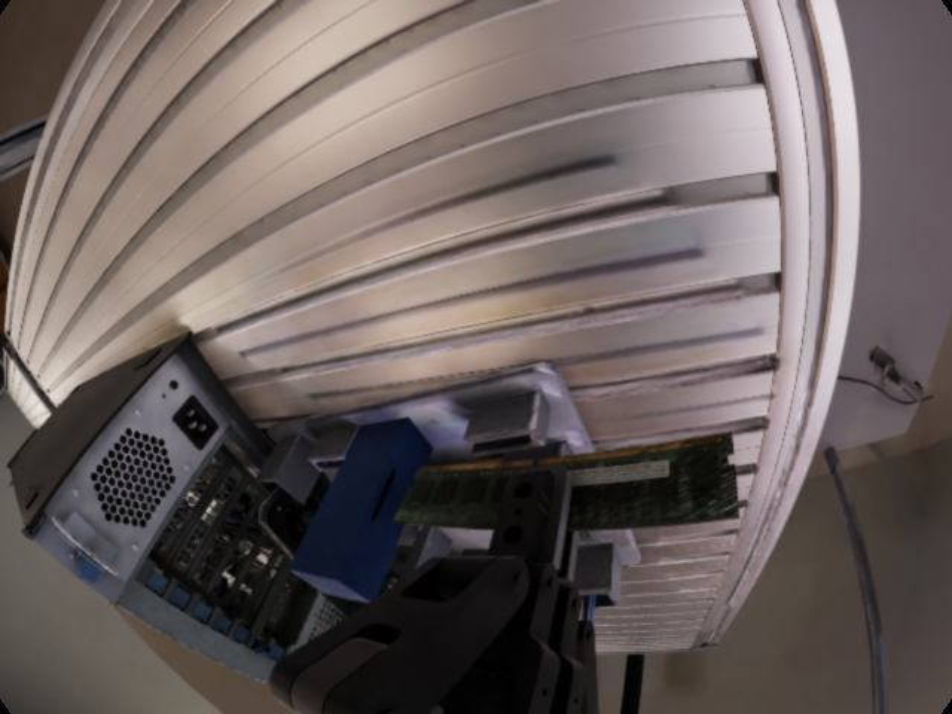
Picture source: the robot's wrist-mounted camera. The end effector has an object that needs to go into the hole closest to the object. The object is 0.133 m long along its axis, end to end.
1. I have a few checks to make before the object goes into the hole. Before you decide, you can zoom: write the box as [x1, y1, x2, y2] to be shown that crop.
[340, 280, 690, 630]
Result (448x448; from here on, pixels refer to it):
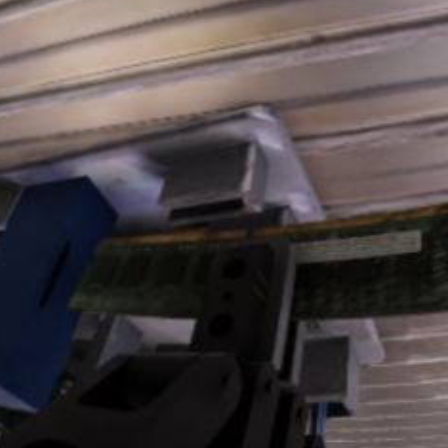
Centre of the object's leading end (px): x=85, y=273
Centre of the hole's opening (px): x=56, y=273
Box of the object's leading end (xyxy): [66, 238, 103, 310]
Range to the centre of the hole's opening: 19.5 cm
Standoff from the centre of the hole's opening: 14 mm
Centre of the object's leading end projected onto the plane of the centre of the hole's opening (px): x=55, y=274

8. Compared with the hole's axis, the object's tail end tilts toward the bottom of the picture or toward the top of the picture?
Down

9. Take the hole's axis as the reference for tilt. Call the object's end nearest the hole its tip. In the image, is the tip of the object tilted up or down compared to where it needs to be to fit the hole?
up

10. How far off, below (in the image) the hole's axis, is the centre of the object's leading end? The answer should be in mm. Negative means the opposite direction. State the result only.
0

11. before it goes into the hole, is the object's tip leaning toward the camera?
no
